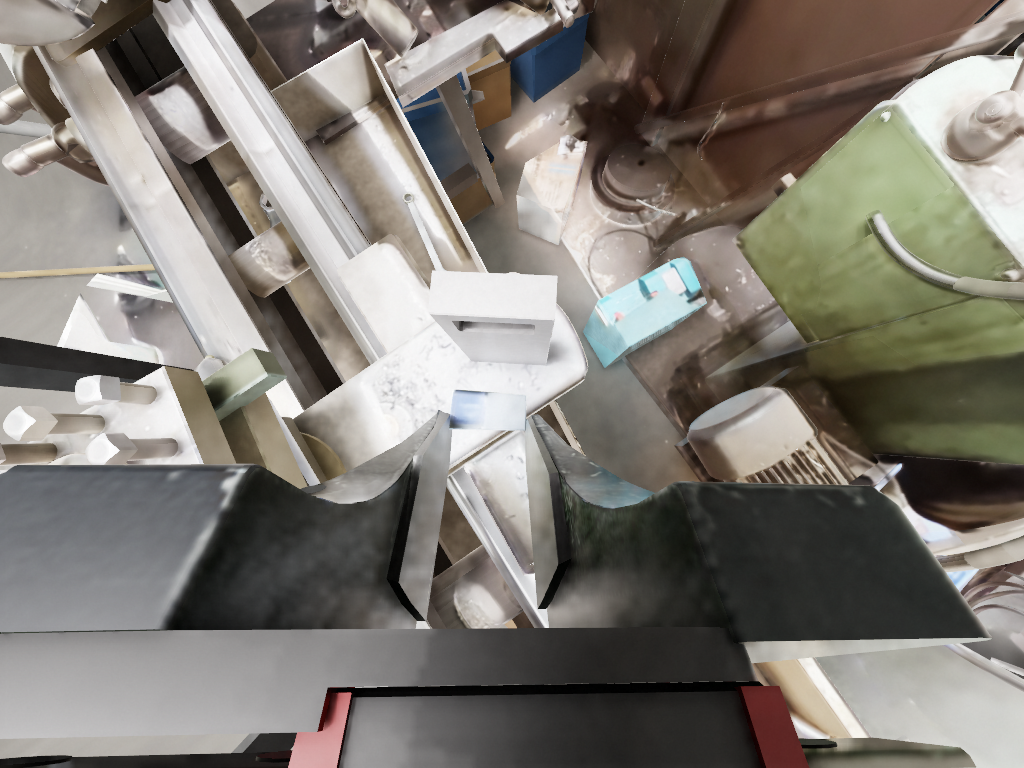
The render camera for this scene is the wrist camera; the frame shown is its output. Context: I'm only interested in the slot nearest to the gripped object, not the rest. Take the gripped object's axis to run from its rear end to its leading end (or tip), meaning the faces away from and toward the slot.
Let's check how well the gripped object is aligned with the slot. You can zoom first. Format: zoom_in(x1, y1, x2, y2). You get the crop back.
zoom_in(430, 270, 610, 450)
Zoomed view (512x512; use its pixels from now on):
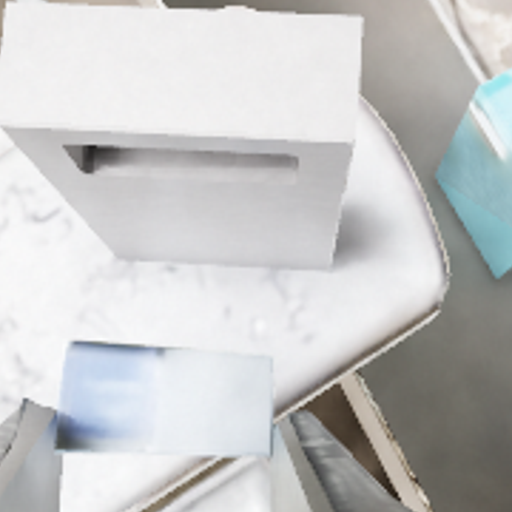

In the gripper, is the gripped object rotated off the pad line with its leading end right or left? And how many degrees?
right, 3°

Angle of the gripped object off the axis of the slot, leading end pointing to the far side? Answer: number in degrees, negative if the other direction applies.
-2

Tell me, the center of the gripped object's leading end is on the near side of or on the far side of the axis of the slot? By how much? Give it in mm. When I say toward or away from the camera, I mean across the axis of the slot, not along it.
far side, 11.3 mm

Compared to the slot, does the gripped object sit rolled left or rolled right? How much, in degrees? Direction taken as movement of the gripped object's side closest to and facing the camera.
right, 7°

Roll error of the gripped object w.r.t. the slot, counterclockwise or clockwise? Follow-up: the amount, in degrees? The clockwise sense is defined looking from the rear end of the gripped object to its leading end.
clockwise, 7°

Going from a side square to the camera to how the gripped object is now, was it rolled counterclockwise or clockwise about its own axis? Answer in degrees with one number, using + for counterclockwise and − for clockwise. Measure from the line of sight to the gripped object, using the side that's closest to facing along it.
0

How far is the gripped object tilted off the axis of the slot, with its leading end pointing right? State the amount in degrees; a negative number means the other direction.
0
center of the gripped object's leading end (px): (170, 349)
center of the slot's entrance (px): (184, 165)
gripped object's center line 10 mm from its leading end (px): (164, 420)
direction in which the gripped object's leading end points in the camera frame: [0.07, -0.99, 0.09]
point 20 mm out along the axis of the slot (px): (173, 314)

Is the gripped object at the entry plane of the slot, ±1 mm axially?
no
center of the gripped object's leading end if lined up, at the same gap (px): (171, 341)
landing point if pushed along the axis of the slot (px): (182, 185)
